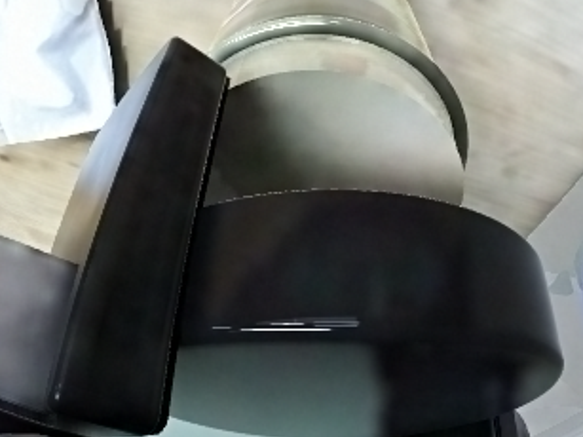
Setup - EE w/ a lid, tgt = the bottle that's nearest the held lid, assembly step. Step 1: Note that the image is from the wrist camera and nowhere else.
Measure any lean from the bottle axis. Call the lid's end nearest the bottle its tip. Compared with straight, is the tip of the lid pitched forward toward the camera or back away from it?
The tip is pitched forward toward the camera.
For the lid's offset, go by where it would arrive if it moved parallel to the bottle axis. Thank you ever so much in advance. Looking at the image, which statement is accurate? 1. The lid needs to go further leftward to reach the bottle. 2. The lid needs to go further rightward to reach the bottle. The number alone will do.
1
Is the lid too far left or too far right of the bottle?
right
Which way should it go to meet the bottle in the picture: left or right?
Left
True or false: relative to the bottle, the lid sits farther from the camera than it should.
False
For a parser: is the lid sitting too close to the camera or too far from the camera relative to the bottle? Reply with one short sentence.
It is too close to the camera.
